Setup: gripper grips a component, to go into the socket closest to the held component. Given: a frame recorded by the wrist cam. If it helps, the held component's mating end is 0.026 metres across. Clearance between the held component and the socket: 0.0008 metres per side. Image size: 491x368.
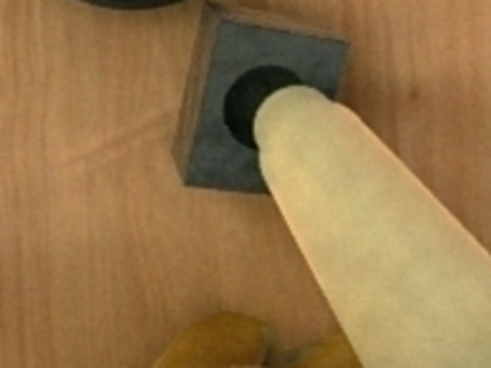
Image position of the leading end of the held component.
(293, 123)
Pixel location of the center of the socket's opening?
(266, 108)
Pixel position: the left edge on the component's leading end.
(253, 128)
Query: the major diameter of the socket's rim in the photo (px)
90 px
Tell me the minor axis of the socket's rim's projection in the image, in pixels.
81 px
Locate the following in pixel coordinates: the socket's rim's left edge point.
(222, 113)
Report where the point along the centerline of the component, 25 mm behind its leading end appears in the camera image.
(318, 158)
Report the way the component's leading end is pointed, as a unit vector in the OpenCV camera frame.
[-0.31, -0.35, 0.89]
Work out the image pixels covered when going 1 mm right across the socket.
3.2
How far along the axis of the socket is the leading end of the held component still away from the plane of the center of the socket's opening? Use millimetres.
4.3 mm
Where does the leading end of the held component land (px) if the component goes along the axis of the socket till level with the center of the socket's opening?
(289, 118)
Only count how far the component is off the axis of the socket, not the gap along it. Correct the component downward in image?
No
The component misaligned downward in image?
Yes
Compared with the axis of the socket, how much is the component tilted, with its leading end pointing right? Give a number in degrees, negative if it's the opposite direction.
1
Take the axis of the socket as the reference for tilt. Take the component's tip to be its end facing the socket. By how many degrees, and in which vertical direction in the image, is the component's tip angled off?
2° up
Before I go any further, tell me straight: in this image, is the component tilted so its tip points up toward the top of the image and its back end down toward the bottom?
Yes
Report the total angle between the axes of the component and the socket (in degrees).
2°
